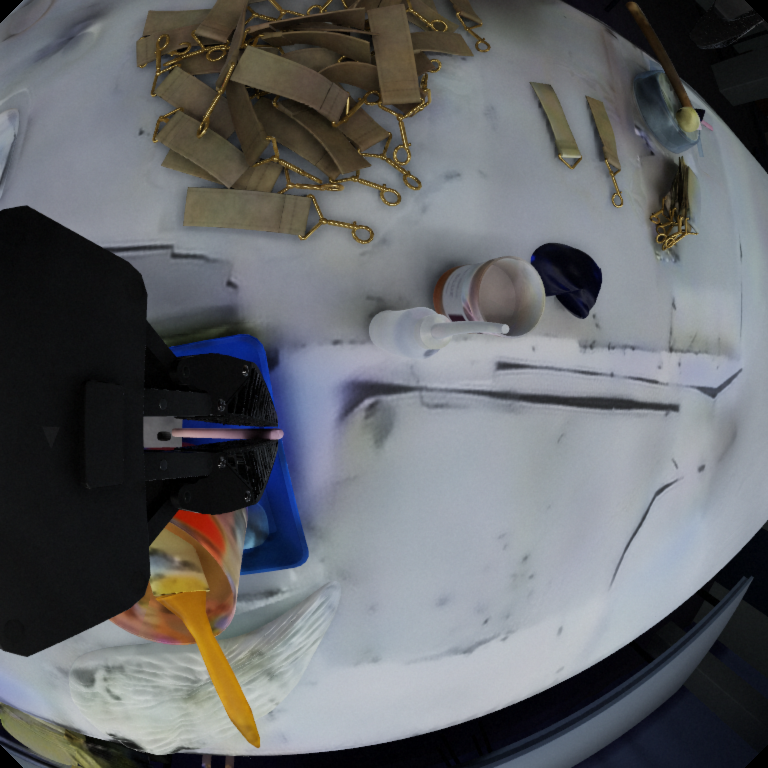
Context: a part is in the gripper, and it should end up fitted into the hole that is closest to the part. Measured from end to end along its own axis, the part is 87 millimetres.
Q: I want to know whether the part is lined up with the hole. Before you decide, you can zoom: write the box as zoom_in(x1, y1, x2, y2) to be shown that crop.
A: zoom_in(110, 380, 210, 480)
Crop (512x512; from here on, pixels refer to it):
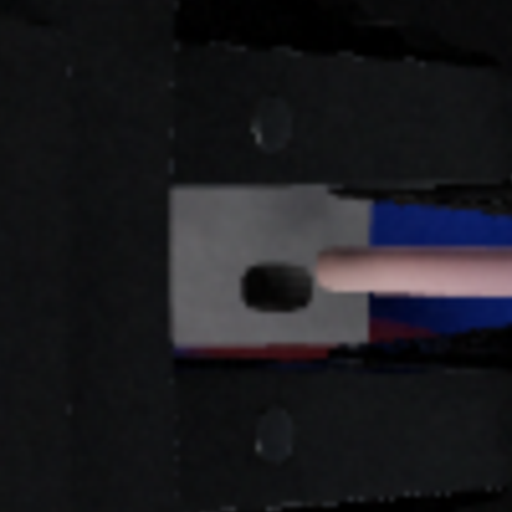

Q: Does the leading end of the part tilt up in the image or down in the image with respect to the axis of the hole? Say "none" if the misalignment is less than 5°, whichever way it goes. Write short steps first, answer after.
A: Leading end at (343, 268)
30 mm back along its center line: (491, 271)
If it were straight, that would be at (500, 279)
The difference has a component of 6.6 px up in the image
At about 8.4 px/mm, that's 6.6 / 8.4 = 0.8 mm
Its back end leans asin(0.8 / 30) = 2° that way, so its leading end points down in the image
Answer: none
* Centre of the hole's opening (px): (277, 287)
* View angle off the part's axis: 37°
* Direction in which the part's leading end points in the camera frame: [-0.94, 0.07, 0.34]
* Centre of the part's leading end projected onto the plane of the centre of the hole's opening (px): (276, 263)
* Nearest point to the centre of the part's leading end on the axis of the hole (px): (344, 293)
